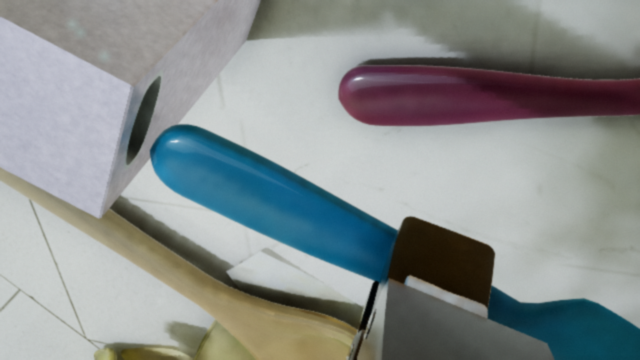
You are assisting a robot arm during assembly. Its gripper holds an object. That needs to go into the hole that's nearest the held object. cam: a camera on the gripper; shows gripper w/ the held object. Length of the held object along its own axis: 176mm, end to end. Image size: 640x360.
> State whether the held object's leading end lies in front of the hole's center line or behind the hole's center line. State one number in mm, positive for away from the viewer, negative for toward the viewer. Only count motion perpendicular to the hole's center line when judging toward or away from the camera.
7.2
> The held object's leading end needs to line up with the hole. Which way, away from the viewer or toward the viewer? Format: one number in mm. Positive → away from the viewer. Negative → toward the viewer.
-7.2
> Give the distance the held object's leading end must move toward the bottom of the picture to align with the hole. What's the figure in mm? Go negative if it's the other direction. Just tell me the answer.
-3.6
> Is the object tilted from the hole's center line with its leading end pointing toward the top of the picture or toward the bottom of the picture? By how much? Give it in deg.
1° down
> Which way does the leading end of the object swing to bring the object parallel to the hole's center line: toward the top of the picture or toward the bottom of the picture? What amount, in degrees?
1° up
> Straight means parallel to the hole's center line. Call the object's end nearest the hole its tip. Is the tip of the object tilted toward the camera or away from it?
away
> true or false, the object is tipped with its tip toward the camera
false
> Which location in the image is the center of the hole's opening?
(142, 123)
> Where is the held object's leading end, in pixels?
(153, 145)
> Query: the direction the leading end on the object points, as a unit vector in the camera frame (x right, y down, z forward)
[-0.89, -0.45, 0.04]
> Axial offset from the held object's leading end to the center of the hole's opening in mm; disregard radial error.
3.4 mm
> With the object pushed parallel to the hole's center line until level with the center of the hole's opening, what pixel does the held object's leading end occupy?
(141, 139)
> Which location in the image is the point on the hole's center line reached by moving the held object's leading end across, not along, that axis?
(155, 129)
